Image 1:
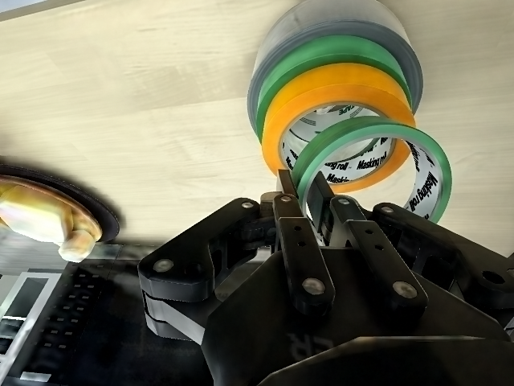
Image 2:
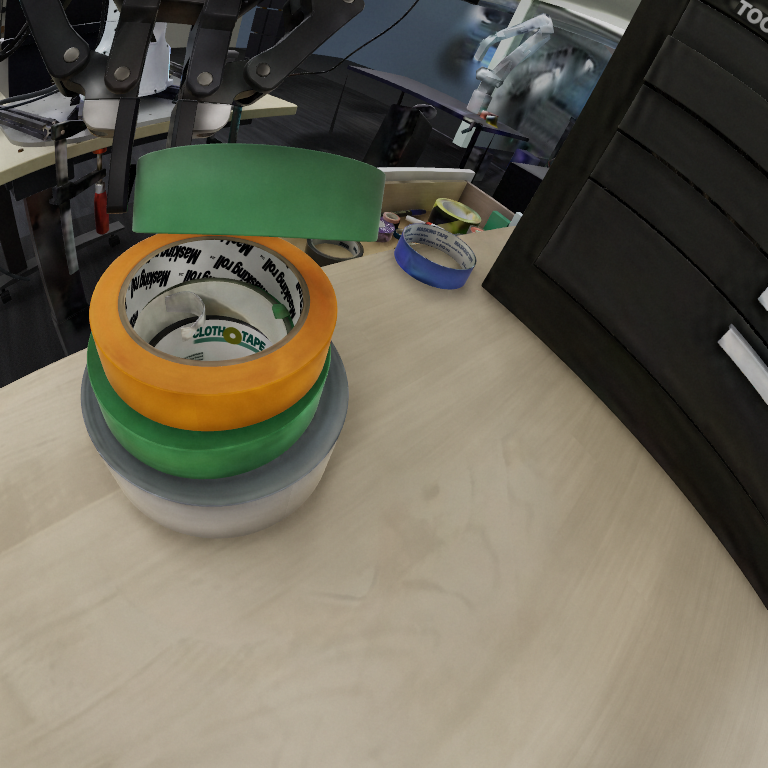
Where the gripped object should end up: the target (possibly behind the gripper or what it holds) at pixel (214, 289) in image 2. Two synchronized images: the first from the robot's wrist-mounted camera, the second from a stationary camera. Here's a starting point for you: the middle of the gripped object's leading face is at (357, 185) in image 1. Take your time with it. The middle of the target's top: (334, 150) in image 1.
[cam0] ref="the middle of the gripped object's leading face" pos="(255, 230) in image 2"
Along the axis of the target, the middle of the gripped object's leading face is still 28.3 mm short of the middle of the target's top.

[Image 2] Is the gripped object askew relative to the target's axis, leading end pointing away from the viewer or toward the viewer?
toward
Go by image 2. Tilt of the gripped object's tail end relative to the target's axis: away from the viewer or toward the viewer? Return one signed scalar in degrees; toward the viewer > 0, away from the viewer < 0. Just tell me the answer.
-29
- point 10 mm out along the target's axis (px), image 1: (334, 161)
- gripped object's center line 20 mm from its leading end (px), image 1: (368, 198)
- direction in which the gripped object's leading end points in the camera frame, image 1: [-0.02, -0.42, 0.91]
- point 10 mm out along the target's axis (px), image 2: (214, 269)
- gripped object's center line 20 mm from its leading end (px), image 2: (260, 178)
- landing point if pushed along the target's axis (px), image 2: (248, 288)
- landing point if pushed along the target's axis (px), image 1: (352, 155)
